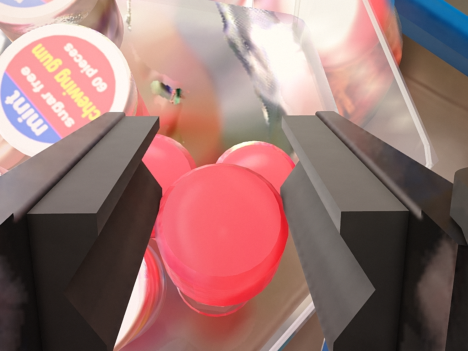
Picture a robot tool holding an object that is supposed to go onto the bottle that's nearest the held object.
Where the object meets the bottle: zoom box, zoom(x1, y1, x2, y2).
zoom(70, 131, 290, 351)
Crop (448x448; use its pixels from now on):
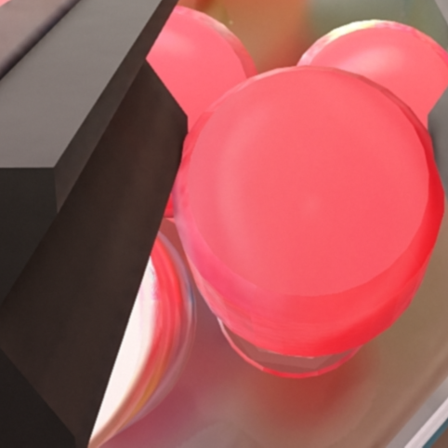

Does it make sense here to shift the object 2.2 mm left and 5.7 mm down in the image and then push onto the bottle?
No. Tilt the object's rear end 14° down in the image, pivoting on its leading end. Then make that move, and push it straight on.

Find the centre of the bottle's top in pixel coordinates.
[294, 289]

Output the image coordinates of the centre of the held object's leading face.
[308, 235]

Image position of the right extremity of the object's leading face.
[429, 235]

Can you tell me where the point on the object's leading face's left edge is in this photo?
[187, 235]

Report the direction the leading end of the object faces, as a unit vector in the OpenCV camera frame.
[-0.02, 0.43, 0.90]

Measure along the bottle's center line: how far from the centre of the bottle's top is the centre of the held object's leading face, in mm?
Hard to tell when looking along the axis: probably 26 to 44 mm. A side view would help.

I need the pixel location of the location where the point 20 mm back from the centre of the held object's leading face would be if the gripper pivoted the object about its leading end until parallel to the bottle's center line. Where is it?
[308, 222]

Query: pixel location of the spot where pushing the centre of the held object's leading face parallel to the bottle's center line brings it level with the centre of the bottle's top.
[309, 250]
